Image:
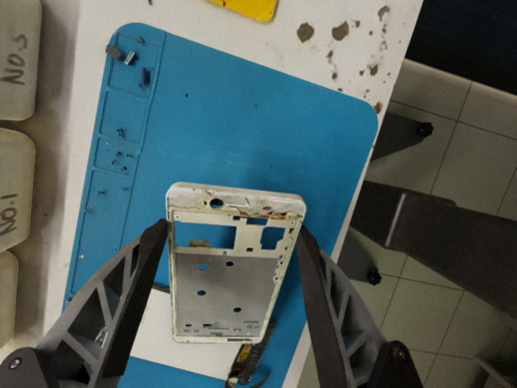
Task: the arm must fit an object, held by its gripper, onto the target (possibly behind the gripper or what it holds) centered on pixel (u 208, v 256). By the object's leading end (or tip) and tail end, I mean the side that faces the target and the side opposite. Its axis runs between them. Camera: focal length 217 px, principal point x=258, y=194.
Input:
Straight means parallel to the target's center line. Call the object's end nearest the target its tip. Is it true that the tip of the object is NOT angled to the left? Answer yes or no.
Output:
no
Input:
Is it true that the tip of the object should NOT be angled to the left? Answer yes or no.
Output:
yes
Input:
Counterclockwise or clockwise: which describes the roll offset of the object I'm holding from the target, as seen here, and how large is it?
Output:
Counterclockwise, 8.7°.
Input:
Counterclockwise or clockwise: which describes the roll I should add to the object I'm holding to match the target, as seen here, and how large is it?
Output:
Clockwise, 8.7°.
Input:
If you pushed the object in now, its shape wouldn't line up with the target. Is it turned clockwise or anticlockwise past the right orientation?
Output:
It's turned anticlockwise past it.
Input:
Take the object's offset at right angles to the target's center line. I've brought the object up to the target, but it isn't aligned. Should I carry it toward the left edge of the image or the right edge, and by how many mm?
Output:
The left edge, 17.3 mm
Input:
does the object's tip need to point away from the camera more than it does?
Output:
yes
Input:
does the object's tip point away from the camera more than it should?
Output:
no
